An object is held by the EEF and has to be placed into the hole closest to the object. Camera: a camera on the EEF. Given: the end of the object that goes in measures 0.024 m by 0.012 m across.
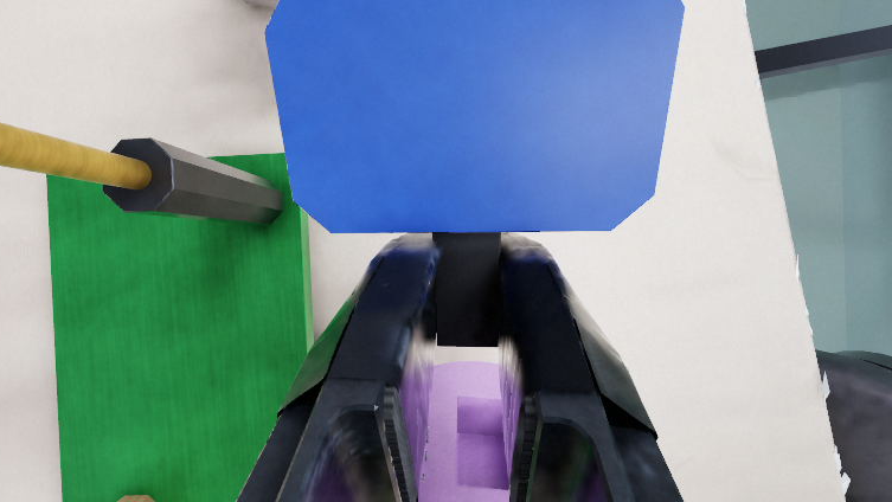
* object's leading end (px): (468, 316)
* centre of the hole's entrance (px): (487, 437)
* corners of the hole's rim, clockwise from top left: (457, 395), (511, 400), (526, 492), (455, 484)
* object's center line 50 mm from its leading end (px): (465, 72)
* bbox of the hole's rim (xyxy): [455, 395, 526, 492]
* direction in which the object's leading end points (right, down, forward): [0.04, 0.94, 0.35]
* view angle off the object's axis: 59.3°
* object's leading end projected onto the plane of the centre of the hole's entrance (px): (457, 430)
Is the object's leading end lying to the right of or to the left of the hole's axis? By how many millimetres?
left, 8 mm
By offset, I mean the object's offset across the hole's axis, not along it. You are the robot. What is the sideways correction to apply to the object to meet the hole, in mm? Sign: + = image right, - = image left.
+8 mm
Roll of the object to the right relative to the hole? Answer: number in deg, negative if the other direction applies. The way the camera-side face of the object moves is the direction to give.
-1.0
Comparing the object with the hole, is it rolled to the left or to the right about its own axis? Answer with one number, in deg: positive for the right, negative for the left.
-1.0
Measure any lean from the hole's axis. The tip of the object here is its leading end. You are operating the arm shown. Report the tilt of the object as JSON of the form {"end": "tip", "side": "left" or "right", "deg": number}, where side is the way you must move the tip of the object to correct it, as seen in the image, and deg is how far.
{"end": "tip", "side": "left", "deg": 5.1}
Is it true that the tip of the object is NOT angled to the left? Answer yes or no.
yes
